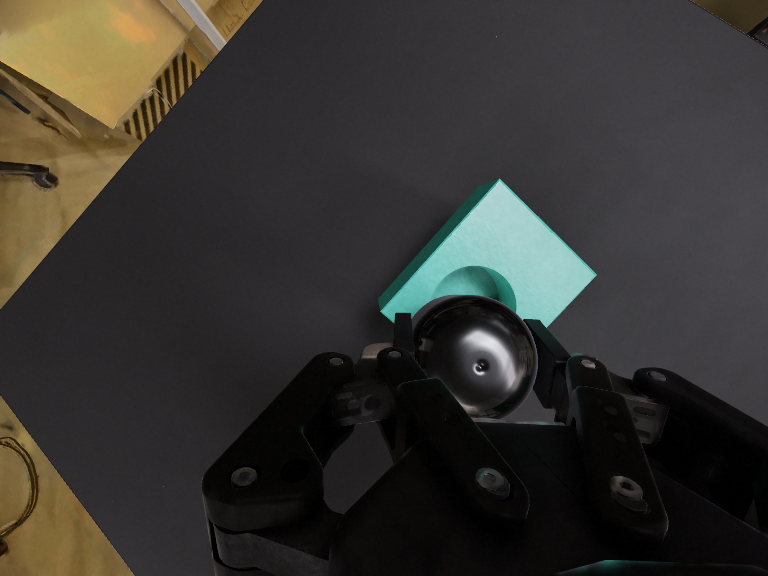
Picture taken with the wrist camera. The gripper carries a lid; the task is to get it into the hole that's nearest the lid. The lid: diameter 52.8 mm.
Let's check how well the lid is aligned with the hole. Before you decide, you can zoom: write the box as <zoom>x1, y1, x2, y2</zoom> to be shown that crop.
<zoom>340, 230, 620, 510</zoom>
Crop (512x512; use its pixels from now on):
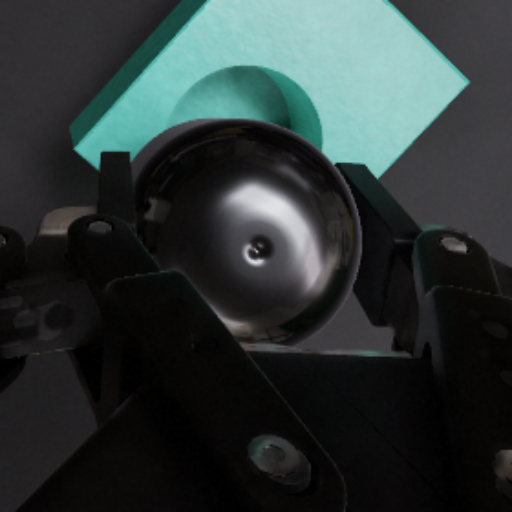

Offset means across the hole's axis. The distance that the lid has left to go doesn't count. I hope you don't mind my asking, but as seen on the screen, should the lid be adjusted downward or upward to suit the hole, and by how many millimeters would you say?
Upward, 10 mm

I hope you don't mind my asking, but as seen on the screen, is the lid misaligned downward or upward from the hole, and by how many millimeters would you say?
Downward, 10 mm

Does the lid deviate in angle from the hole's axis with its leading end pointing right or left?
Right

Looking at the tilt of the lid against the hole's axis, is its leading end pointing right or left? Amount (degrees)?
Right, 4°

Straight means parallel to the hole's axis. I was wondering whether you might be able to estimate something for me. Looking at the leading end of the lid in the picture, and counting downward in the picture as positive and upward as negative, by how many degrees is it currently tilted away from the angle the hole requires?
+10°
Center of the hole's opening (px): [243, 145]
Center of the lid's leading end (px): [212, 214]
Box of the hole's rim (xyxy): [162, 65, 322, 223]
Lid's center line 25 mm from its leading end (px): [230, 228]
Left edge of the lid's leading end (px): [115, 215]
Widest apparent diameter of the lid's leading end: 195 px
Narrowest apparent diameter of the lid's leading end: 192 px
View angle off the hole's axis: 20°
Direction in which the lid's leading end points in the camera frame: [0.03, 0.03, 1.00]
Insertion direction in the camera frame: [-0.05, -0.15, 0.99]
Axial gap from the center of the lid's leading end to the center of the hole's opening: 0.039 m
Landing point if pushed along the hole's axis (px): [183, 177]
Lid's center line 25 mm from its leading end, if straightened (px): [238, 247]
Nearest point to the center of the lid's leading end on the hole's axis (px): [285, 176]
